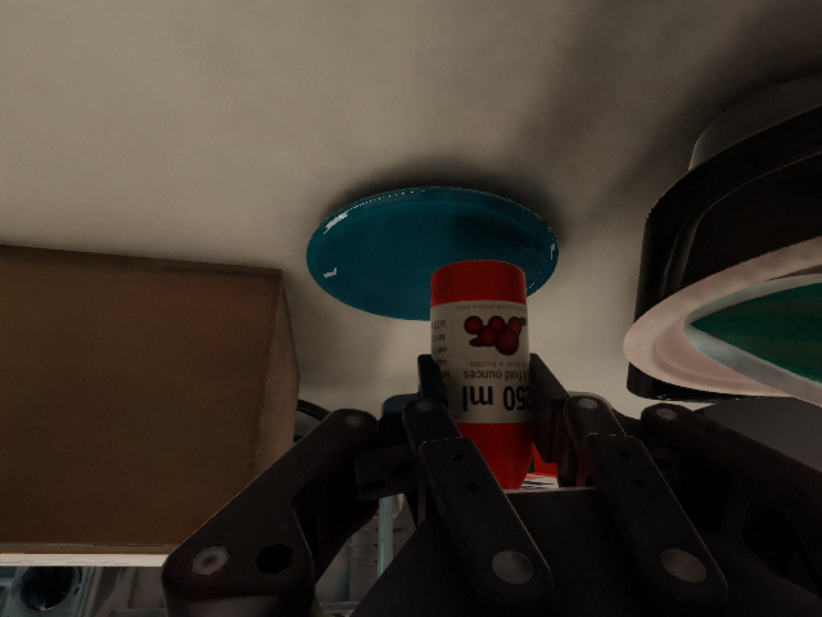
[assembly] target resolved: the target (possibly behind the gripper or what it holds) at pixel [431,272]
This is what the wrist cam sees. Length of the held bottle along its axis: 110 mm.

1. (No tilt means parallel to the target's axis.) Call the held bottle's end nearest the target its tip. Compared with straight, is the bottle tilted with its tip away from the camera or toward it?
It's tilted with its tip toward the camera.
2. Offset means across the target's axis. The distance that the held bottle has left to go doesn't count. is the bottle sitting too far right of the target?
yes
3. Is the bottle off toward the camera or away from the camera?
toward the camera
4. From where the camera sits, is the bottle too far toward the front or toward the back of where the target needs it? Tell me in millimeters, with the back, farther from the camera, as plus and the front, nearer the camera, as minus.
-14.3 mm
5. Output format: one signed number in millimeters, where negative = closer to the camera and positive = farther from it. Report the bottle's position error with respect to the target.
-14.3
